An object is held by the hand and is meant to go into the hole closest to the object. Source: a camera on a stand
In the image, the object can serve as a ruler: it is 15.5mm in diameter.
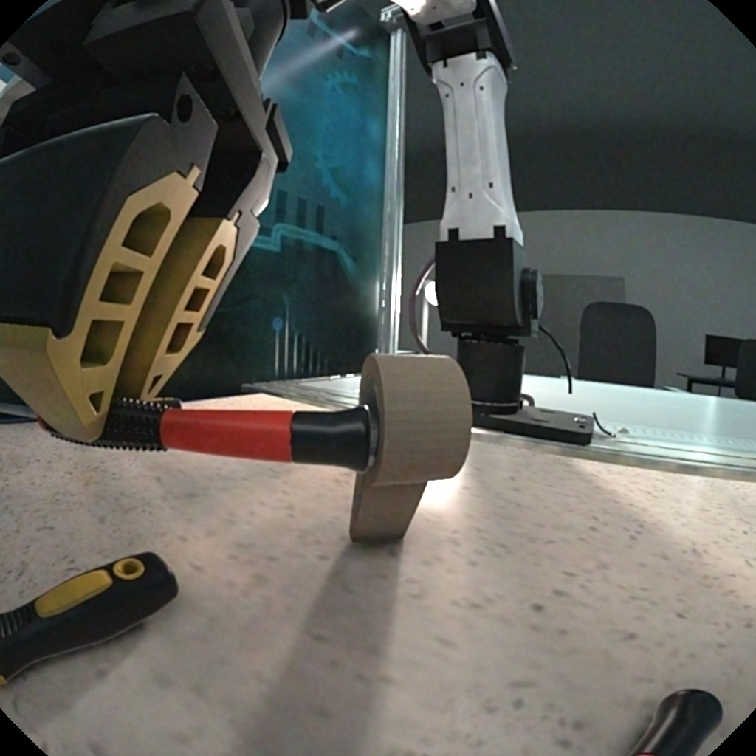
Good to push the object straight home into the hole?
No. Tilt the object's back end 2° down in the image and 7° toward the camera, pivoting on its leading end. Move the object 4.7 mm up in the image and 4.4 mm away from the camera. Then slide it straight in.
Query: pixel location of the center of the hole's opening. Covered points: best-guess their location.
(368, 419)
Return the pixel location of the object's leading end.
(369, 439)
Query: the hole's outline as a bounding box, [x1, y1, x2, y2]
[361, 379, 378, 459]
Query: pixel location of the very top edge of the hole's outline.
(368, 379)
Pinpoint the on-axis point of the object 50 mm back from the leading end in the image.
(164, 428)
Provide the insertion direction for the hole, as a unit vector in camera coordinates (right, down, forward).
[0.97, 0.02, 0.23]
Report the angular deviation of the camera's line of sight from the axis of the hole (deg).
78°
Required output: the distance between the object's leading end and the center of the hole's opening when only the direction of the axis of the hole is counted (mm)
0.8 mm
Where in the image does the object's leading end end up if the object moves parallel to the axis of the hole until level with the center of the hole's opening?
(373, 439)
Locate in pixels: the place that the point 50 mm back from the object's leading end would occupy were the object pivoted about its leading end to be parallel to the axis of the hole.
(154, 436)
